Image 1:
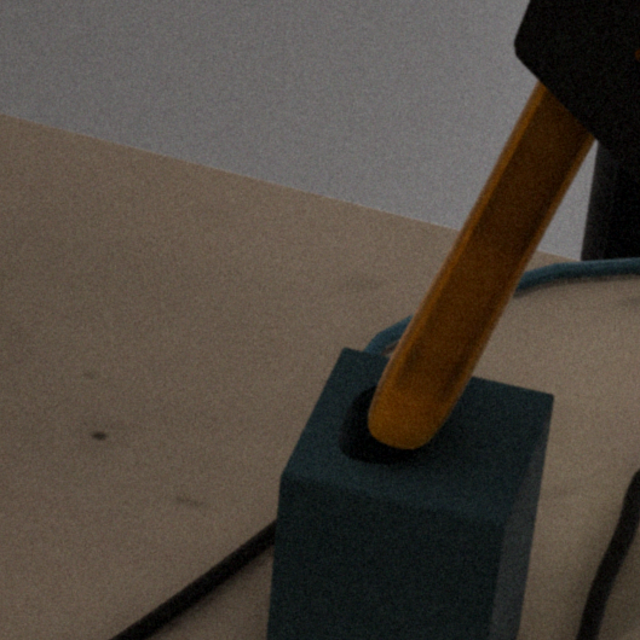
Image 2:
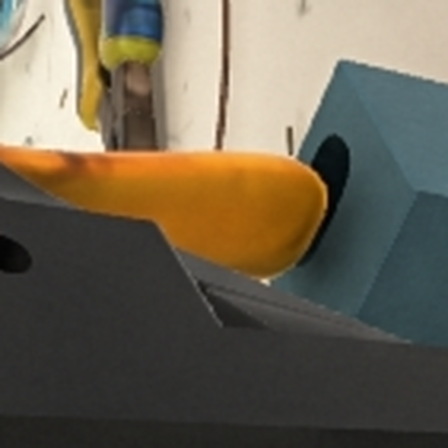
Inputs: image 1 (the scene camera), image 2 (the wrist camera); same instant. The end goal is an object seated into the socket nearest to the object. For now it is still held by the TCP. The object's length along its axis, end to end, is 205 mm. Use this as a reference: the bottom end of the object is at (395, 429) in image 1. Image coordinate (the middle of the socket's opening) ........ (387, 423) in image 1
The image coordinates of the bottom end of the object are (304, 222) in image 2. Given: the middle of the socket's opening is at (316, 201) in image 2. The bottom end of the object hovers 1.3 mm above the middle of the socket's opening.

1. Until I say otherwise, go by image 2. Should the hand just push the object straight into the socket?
No. Tilt the object's tail end 4 degrees toward the top of the picture and 18 degrees away from the viewer, pivoting on its leading end. Move the object 3.2 mm toward the top of the picture. Then push it straight in.
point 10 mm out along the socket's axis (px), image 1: (393, 367)
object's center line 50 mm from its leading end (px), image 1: (543, 153)
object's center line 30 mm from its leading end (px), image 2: (124, 209)
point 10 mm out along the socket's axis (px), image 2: (249, 188)
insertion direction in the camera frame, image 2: [0.90, 0.13, 0.42]
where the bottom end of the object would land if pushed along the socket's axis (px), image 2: (312, 224)
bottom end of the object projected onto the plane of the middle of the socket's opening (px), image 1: (394, 436)
